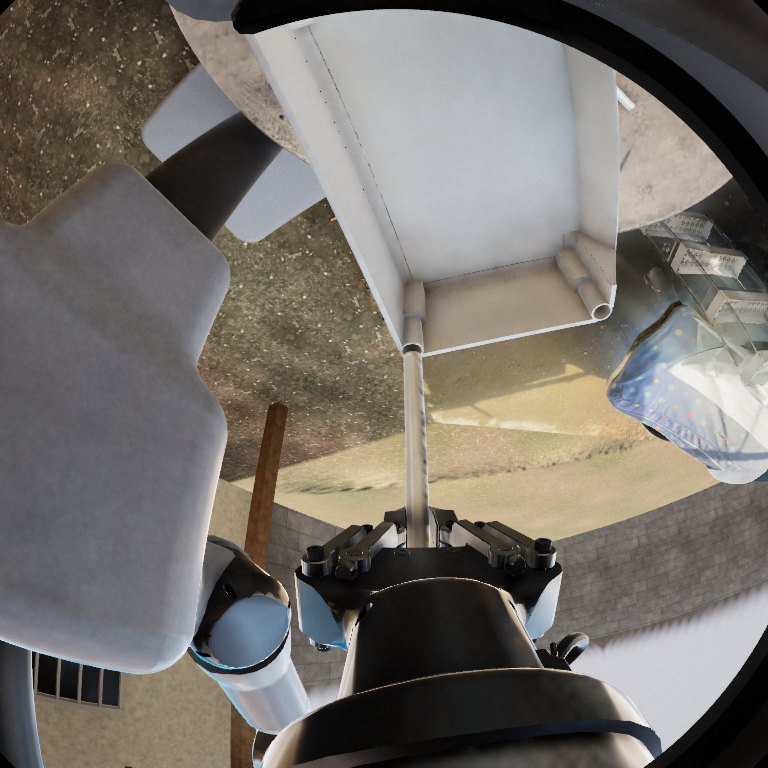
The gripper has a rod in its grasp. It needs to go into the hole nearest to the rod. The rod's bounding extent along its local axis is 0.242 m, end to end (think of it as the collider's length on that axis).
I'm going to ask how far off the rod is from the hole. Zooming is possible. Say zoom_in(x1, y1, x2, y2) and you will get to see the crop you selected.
zoom_in(370, 320, 470, 420)
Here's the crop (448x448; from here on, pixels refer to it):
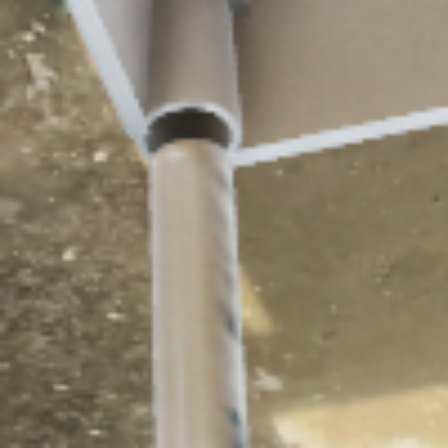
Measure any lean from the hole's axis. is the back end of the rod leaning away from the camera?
yes
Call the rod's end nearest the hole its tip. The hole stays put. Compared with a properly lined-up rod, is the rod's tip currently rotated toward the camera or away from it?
The tip is rotated 4° toward the camera.
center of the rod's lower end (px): (190, 163)
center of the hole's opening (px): (188, 138)
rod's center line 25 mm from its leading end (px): (195, 284)
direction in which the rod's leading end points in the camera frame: [0.01, -0.83, 0.55]
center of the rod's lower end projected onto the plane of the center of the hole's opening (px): (190, 152)
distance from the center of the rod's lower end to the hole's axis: 3.8 mm
